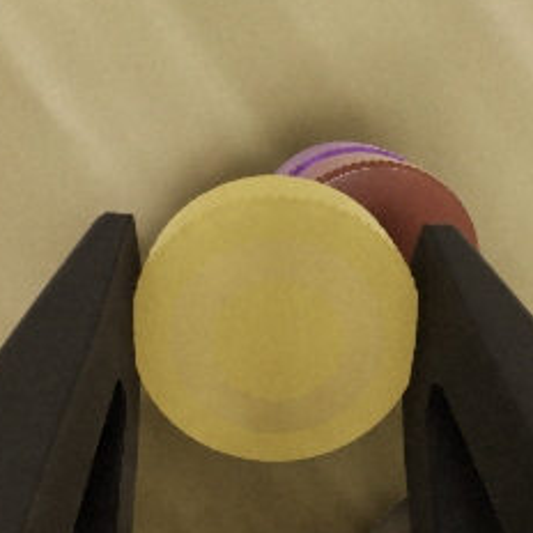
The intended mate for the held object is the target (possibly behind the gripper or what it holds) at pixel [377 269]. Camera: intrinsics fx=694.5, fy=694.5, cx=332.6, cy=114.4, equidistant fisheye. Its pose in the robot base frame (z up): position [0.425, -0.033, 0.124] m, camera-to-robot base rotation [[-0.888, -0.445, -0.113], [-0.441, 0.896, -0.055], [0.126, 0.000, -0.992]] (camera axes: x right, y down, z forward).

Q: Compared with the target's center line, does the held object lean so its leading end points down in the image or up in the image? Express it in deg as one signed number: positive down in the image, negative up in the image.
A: -6
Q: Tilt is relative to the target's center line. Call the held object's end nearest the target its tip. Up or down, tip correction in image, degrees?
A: Down 6°
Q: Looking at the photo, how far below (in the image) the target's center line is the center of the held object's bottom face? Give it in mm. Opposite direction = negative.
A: 0.4
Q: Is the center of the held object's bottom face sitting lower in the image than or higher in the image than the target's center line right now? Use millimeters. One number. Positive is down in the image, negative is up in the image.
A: 0.4
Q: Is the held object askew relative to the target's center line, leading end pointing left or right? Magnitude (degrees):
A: 0°
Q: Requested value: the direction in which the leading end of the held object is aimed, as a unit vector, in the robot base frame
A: [0.04, -0.10, -0.99]
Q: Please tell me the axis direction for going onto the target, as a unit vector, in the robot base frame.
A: [0.00, 0.00, -1.00]
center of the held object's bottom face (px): [273, 304]
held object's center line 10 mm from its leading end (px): [277, 341]
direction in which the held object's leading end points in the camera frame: [-0.12, -0.11, 0.99]
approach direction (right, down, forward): [-0.13, 0.00, 0.99]
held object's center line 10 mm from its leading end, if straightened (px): [278, 331]
